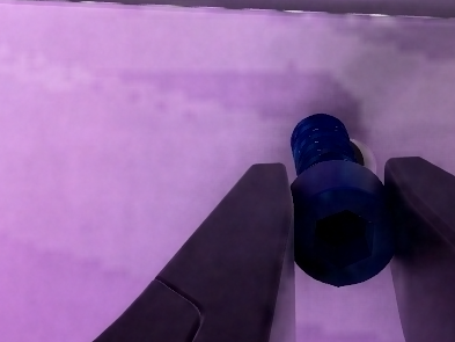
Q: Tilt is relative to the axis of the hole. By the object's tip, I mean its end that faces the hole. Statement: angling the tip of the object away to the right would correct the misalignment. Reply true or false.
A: true
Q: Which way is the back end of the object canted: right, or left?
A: It's canted right.
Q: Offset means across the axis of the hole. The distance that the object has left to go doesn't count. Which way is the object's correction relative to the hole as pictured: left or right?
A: Right
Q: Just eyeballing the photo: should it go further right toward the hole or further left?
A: It should go further right.
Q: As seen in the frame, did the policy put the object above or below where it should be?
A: Above
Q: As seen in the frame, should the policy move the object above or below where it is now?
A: Below
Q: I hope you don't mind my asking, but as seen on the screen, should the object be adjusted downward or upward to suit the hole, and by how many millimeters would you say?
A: Downward, 4.6 mm
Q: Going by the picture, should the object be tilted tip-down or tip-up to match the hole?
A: tip-down
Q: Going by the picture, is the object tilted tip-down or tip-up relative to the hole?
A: tip-up
